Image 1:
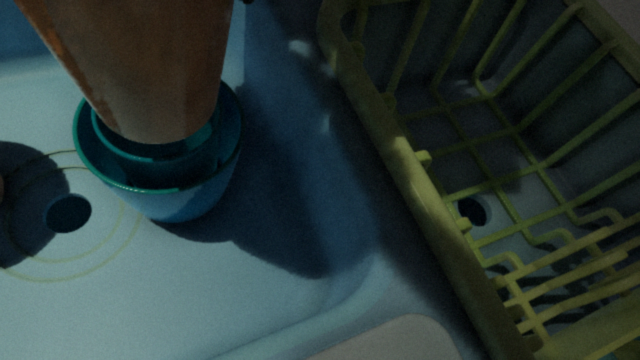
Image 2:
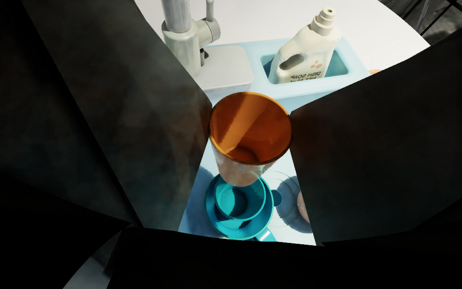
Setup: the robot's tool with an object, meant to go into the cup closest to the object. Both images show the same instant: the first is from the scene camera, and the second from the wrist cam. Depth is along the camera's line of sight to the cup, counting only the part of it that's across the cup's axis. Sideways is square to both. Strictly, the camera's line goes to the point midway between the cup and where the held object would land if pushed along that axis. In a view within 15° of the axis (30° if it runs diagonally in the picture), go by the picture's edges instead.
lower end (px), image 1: (158, 95)
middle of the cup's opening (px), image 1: (159, 108)
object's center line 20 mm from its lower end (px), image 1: (145, 41)
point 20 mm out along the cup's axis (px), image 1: (148, 64)
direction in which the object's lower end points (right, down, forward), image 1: [-0.21, 0.42, 0.88]
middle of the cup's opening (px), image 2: (240, 193)
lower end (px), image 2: (239, 166)
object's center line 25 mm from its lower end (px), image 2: (243, 150)
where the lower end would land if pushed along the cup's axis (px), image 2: (235, 175)
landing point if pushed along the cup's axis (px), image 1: (170, 144)
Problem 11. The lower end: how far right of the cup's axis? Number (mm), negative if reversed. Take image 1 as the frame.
0.4
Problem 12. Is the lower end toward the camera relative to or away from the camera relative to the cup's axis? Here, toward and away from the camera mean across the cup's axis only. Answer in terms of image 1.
toward
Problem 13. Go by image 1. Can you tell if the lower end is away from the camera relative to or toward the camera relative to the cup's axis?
toward
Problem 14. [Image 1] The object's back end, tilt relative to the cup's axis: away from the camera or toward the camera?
toward
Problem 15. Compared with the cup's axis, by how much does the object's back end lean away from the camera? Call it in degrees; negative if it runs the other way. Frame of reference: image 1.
-4.0
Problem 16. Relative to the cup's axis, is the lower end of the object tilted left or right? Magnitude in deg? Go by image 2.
right, 1.1°
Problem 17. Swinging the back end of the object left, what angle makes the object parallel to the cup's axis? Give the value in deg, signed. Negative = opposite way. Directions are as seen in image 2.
-1.1
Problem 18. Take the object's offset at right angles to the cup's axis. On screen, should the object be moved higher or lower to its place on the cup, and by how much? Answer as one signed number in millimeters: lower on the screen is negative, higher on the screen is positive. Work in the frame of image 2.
-14.4 mm
